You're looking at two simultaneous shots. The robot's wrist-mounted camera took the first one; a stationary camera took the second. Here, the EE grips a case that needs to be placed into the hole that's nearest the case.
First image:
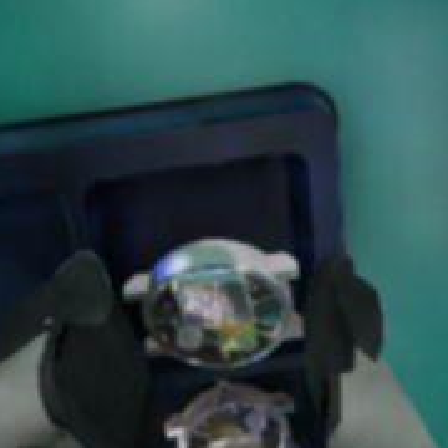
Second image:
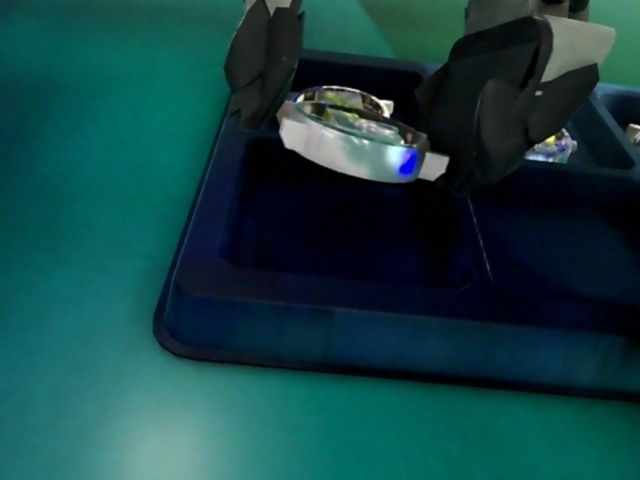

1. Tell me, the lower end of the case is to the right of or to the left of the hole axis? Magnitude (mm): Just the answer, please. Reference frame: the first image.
Right, 1 mm
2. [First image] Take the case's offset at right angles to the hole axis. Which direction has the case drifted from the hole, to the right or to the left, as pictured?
It has drifted to the right.
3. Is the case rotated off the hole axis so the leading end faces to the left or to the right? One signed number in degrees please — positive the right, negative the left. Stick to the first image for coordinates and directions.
10
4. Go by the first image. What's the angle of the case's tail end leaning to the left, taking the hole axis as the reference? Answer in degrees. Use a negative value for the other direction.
10
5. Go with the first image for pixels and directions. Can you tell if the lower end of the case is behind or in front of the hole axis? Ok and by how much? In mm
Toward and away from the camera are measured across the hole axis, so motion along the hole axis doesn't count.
In front, 1 mm
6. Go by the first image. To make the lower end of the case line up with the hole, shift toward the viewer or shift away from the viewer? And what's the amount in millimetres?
Away, 1 mm
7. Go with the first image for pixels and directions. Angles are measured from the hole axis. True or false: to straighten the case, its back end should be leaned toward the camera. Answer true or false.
true
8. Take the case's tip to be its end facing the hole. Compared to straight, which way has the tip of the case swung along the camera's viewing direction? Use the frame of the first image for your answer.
Toward the camera
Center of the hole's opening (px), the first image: (207, 271)
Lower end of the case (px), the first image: (216, 291)
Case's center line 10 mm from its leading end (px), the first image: (217, 320)
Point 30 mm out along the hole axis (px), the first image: (224, 328)
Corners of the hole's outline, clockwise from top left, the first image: (80, 183), (305, 149), (319, 349), (118, 381)
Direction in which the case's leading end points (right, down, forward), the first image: [0.05, -0.52, 0.86]
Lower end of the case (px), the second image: (352, 158)
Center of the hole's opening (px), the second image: (346, 202)
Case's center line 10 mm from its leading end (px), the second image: (362, 121)
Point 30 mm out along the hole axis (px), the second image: (362, 102)
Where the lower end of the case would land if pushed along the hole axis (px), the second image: (344, 205)
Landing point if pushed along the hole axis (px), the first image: (209, 267)
